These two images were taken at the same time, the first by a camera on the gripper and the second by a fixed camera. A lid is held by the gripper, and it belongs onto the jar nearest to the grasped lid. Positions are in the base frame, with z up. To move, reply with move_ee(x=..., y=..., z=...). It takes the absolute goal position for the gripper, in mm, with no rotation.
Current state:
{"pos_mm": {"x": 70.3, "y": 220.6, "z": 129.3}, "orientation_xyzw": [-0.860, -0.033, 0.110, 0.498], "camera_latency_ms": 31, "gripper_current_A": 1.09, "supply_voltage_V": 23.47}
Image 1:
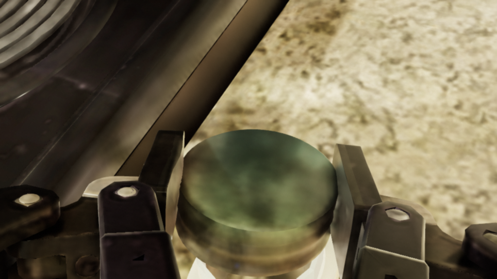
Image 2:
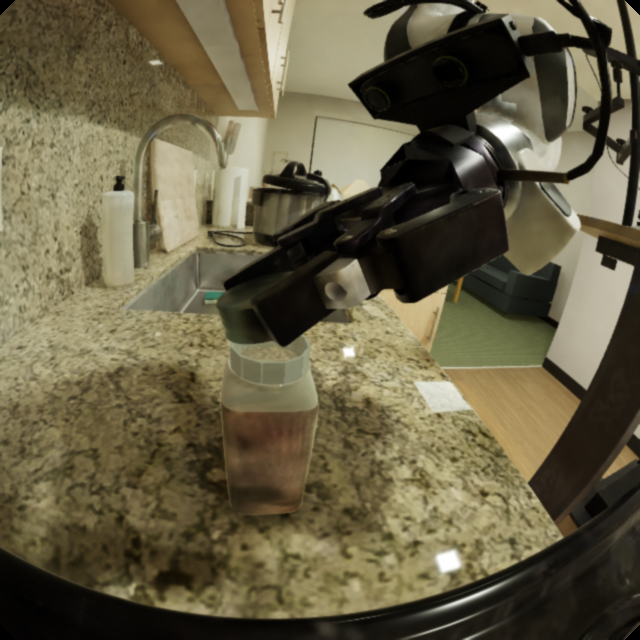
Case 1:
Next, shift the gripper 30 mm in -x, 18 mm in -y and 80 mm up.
move_ee(x=40.3, y=202.6, z=209.3)
